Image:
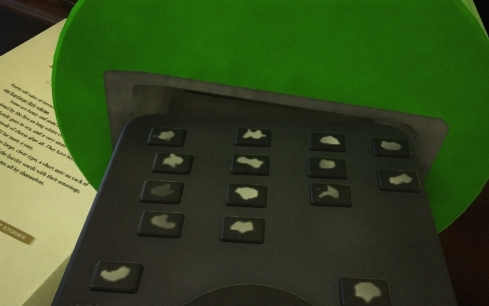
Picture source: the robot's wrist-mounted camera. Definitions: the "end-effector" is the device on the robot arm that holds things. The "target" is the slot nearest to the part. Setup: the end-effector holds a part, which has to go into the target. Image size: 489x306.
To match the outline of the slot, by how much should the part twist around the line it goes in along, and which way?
Clockwise, 5°.
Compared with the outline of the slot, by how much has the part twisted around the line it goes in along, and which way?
Anticlockwise, 5°.
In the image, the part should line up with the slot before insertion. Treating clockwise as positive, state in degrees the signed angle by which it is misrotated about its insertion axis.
-5°
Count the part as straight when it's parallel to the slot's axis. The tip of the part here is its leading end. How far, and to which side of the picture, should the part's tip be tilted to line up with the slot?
4° to the right
